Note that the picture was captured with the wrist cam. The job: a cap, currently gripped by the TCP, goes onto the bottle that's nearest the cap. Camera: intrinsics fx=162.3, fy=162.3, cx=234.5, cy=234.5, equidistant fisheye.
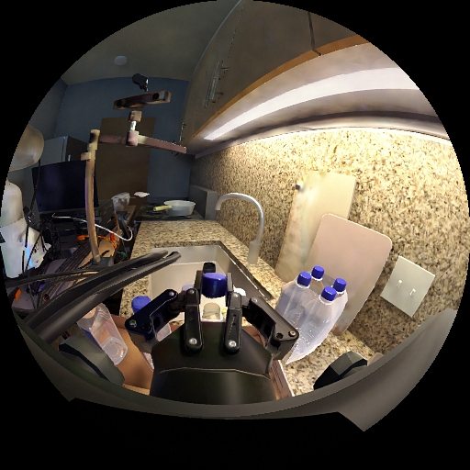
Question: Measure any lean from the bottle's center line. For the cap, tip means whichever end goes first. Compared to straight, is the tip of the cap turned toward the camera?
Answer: Yes

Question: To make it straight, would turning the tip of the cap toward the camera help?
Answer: No

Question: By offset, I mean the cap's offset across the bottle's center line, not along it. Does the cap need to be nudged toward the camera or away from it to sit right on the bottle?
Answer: Away from it

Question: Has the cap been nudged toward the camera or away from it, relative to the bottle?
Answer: Toward it
